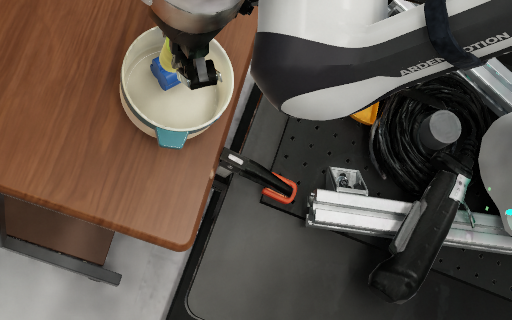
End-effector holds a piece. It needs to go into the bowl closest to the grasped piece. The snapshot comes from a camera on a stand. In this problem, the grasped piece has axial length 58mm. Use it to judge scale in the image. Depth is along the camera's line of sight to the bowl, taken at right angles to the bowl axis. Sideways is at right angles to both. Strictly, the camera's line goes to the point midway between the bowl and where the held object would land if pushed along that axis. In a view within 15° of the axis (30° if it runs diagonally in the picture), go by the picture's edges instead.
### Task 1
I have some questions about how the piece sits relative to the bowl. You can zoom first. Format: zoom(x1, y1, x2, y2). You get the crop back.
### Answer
zoom(80, 0, 320, 240)
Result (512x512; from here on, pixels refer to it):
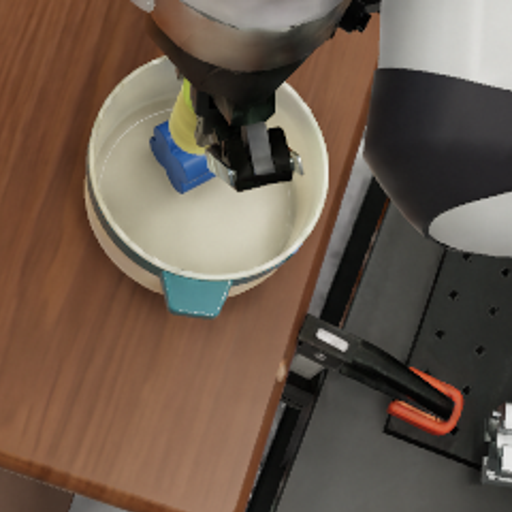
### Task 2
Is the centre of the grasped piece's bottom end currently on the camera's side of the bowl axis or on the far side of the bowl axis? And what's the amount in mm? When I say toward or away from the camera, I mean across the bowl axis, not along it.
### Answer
Far side, 8.1 mm
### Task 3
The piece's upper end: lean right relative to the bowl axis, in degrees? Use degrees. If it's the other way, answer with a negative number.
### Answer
0
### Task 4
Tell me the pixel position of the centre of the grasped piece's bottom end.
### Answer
[198, 126]
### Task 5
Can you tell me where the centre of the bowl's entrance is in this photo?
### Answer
[210, 162]
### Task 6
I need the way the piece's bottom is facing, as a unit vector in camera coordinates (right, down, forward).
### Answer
[-0.22, 0.20, 0.96]
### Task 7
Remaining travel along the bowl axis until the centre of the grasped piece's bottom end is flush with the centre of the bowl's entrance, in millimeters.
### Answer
Unclear from this far: about 0 to 44 mm. A closer look would settle it.
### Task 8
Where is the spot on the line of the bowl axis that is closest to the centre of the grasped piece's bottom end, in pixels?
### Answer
[216, 152]
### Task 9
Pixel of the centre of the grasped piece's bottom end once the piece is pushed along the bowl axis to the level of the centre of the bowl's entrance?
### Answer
[193, 138]
